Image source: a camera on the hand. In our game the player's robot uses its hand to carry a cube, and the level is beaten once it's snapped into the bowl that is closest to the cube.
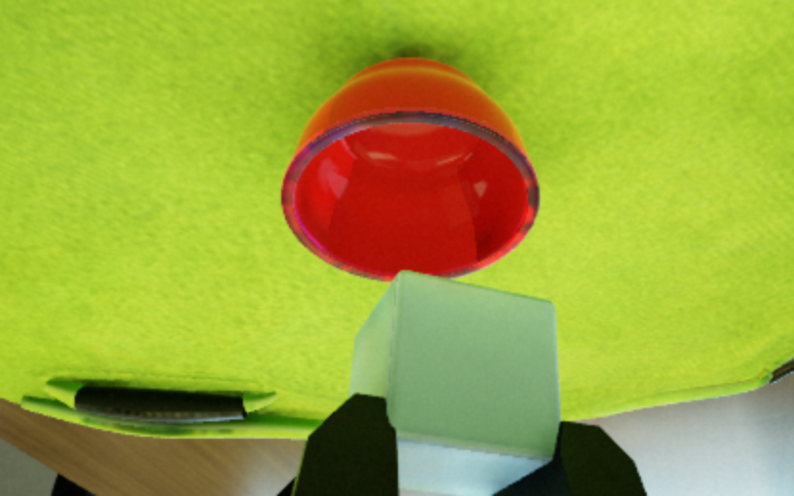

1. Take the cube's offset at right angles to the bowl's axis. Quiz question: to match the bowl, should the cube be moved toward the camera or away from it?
Away from it

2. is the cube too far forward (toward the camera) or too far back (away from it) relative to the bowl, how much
too far forward, 7.4 mm

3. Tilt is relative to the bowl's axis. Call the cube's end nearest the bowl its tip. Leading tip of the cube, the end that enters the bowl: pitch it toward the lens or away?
Away

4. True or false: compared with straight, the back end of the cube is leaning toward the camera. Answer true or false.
false

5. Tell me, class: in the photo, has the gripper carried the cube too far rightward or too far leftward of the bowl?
It has carried it too far rightward.

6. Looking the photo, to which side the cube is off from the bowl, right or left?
Right

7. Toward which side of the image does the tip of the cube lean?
Right

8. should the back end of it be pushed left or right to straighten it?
right
